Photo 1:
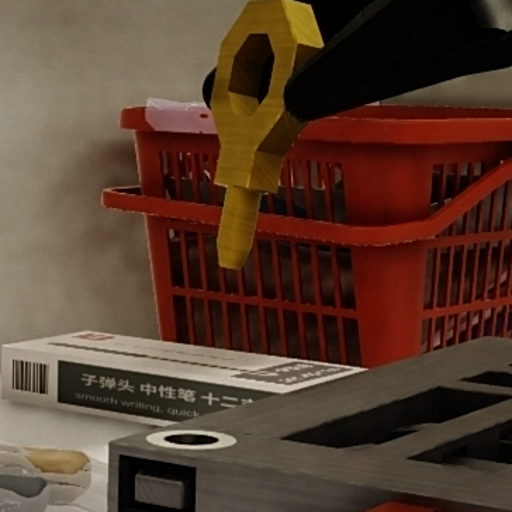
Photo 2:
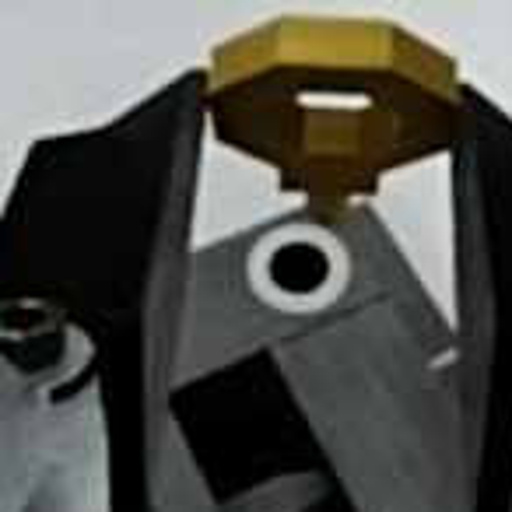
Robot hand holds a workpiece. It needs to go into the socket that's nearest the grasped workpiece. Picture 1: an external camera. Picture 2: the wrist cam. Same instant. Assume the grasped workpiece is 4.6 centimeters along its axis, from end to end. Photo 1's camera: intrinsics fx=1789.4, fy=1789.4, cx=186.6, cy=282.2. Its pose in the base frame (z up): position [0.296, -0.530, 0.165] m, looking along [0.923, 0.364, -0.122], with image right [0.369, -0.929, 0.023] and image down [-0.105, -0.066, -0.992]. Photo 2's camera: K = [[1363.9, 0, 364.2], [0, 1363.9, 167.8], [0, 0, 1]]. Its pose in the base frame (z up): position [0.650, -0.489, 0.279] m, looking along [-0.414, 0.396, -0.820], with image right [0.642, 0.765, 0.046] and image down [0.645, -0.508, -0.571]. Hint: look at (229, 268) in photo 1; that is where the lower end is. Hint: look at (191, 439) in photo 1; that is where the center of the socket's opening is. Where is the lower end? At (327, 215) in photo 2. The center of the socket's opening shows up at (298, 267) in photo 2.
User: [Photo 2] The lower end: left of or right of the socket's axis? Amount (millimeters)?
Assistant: Right, 3.8 mm
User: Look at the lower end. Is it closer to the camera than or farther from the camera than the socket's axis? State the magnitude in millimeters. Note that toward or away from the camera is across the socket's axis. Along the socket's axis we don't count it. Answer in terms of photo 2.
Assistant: Closer, 8.7 mm
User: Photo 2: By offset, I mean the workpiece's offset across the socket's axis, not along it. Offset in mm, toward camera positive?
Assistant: 8.7 mm
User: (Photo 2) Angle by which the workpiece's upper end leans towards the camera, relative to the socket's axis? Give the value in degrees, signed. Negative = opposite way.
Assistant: +10.6
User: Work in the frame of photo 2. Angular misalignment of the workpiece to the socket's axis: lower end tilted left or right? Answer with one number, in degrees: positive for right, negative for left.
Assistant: +0.2
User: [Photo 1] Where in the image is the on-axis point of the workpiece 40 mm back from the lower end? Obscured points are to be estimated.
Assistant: (274, 34)
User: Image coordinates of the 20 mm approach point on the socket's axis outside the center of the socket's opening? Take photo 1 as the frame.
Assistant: (194, 320)
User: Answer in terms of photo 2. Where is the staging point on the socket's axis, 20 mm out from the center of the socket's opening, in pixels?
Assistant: (299, 193)
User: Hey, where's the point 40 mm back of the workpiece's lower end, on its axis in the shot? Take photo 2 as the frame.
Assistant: (334, 67)
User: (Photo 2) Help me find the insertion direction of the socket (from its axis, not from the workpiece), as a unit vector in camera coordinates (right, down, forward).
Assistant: [-0.05, 0.57, 0.82]
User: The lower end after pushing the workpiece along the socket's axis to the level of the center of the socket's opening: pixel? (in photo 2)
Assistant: (323, 319)
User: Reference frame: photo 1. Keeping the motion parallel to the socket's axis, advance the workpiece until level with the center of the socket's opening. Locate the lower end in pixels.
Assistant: (225, 431)
